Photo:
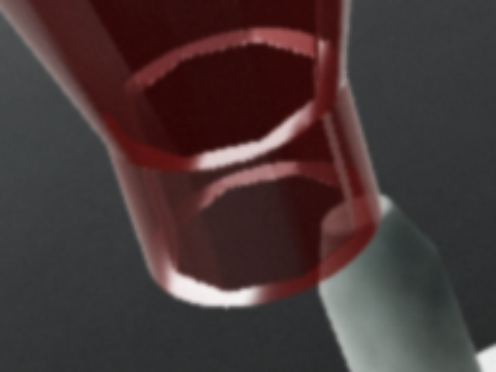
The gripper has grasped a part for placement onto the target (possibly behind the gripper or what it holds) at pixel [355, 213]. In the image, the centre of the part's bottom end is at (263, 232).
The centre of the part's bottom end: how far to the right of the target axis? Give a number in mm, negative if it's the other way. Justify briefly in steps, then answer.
Bottom at (263, 232), target at (355, 213)
Gap along the axis ≈ 2.5 mm
Pushed straight on, it lands at (271, 251)
Its miss has a component of 92.3 px to the left
Scale that way ≈ 9.04 px/mm
Offset = 92.3 / 9.04 = 10.2 mm
Answer: -10.2
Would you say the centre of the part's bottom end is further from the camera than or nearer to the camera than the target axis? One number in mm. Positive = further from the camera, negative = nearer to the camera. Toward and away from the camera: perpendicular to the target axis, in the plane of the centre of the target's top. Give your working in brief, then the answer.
Bottom at (263, 232), target at (355, 213)
Gap along the axis ≈ 2.5 mm
Pushed straight on, it lands at (271, 251)
Its miss has a component of 5.2 px nearer to the camera
Scale that way ≈ 4.02 px/mm
Offset = 5.2 / 4.02 = 1.3 mm
Answer: -1.3
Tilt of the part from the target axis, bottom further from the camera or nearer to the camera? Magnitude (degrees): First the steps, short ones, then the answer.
If it were straight, the part would be seen about 64° from end-on
It's seen about 56° from end-on
Its rear end leans 64 - 56 = 8° nearer to the camera, so its bottom points further from the camera
Answer: Further, 8°
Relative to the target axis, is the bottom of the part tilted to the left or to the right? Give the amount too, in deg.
Left, 4°
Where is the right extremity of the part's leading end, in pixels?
(379, 195)
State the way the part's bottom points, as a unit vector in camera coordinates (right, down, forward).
[0.29, 0.79, 0.54]
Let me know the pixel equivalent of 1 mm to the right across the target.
9.0
